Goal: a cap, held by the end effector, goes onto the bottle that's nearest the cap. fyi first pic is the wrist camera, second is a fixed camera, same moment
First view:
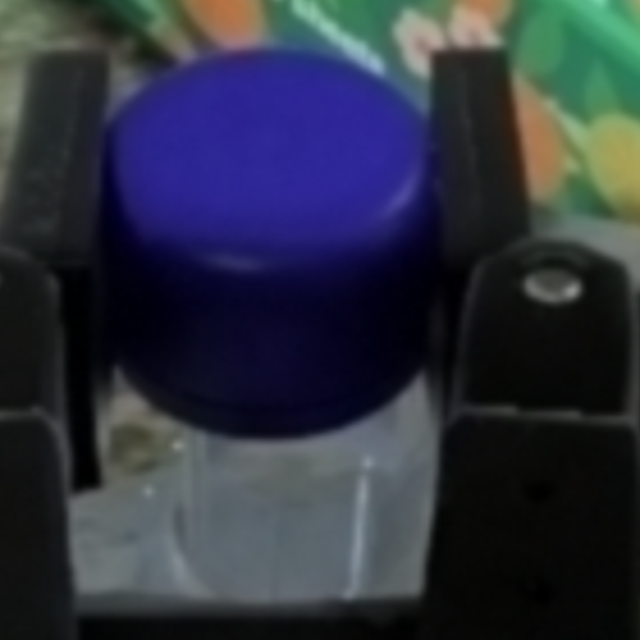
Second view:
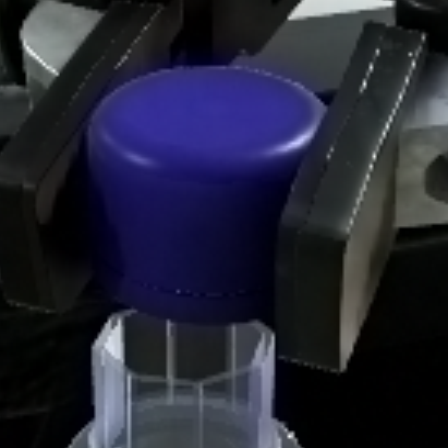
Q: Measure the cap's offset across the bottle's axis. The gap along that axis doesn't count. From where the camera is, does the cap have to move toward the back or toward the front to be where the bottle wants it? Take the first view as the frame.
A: front
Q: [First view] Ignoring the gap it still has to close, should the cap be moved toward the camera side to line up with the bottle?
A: Yes
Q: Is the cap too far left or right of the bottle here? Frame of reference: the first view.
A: left
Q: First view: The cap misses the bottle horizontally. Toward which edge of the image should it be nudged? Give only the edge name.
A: right
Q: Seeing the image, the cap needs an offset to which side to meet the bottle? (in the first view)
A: The right
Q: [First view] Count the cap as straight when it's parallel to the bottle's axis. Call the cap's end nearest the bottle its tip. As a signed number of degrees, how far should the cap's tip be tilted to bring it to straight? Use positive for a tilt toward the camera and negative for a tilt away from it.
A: -5°
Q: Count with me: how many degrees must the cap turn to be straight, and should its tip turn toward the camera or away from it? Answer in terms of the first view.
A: 5 degrees, away from the camera.
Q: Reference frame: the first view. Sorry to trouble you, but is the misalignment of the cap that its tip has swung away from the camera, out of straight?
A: No
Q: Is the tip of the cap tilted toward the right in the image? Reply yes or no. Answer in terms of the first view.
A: yes
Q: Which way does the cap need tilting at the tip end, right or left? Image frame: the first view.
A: Left
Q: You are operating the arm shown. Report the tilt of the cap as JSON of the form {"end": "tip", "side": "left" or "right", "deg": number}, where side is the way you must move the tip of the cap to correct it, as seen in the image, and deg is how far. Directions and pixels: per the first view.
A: {"end": "tip", "side": "left", "deg": 3}
